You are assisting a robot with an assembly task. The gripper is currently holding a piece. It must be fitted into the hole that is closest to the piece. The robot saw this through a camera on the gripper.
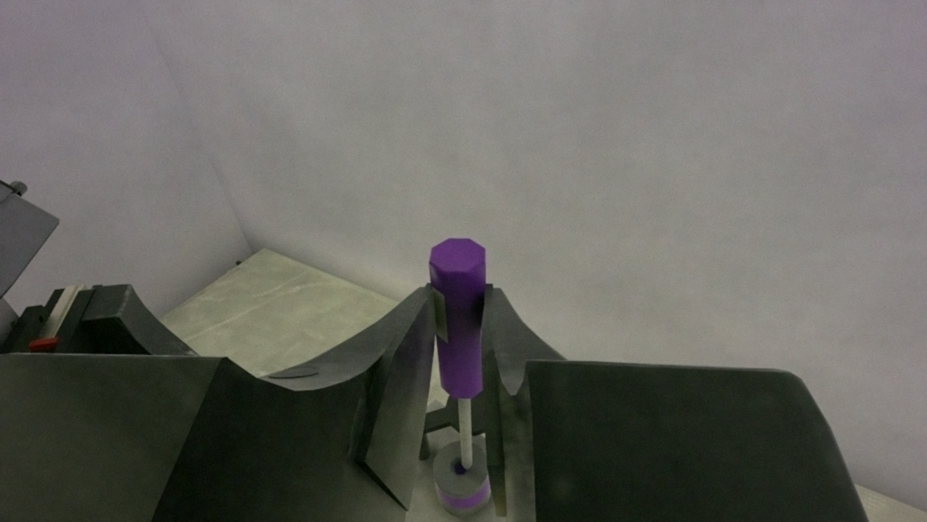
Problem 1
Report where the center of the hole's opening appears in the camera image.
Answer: [460, 466]
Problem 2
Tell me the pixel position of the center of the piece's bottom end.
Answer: [467, 467]
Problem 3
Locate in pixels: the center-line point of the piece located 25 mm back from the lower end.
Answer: [466, 440]
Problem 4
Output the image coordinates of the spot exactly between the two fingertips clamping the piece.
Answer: [459, 280]
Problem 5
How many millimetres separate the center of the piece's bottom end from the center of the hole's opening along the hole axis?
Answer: 2 mm
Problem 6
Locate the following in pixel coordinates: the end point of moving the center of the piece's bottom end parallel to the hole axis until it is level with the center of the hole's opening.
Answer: [467, 469]
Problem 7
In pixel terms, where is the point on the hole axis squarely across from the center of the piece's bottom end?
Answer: [459, 463]
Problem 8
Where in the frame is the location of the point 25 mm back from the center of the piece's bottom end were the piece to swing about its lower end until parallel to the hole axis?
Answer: [463, 438]
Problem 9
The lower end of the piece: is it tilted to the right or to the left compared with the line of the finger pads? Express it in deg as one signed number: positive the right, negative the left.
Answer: 0
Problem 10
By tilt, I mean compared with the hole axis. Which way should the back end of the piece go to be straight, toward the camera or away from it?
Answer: Away from the camera, by 3°.
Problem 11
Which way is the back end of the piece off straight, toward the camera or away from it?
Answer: Toward the camera, by 3°.
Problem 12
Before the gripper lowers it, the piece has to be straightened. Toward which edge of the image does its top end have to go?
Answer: Left
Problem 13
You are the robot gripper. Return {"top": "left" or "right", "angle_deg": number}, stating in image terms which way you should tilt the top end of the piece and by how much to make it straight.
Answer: {"top": "left", "angle_deg": 3}
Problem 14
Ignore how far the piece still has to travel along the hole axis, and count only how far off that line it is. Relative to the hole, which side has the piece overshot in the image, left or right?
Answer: Right
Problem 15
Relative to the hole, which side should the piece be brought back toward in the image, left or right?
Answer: Left
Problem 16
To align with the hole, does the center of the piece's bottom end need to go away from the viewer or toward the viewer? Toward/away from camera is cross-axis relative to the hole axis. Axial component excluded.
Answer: Away
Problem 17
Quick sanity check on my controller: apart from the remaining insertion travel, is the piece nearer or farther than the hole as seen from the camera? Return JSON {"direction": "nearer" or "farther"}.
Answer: {"direction": "nearer"}
